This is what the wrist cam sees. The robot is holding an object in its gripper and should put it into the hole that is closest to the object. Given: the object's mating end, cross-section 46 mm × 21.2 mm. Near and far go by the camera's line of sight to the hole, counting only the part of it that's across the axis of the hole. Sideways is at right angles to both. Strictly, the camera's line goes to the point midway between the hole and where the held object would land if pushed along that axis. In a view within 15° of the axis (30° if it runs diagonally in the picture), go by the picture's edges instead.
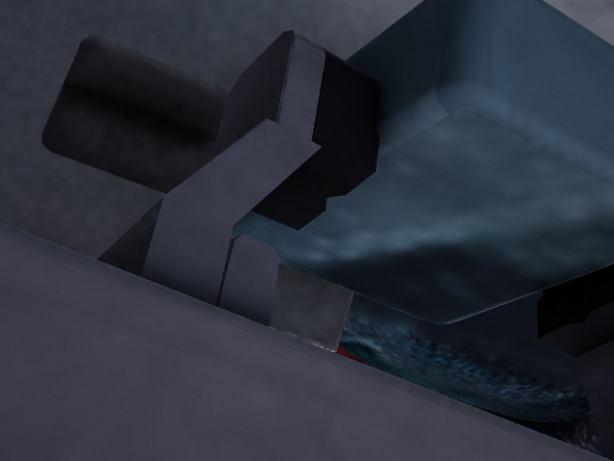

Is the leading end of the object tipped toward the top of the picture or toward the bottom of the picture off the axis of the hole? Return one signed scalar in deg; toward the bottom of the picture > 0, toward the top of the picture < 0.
+5.5
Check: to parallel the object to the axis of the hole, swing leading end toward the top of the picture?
yes
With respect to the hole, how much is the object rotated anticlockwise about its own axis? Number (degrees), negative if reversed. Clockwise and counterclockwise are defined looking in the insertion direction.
-0.3
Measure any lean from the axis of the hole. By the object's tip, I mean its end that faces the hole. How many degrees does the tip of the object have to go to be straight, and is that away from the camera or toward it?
14.5°, away from the camera
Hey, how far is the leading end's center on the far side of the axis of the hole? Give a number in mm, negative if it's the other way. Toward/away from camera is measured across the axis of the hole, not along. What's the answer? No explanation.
+11.3
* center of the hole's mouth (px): [190, 137]
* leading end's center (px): [345, 234]
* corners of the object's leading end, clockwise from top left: [250, 134], [449, 227], [436, 329], [220, 243]
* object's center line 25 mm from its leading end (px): [430, 188]
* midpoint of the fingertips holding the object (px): [469, 160]
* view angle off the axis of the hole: 17.8°
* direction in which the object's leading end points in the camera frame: [-0.63, 0.36, 0.69]
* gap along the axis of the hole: 19.8 mm
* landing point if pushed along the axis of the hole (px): [306, 245]
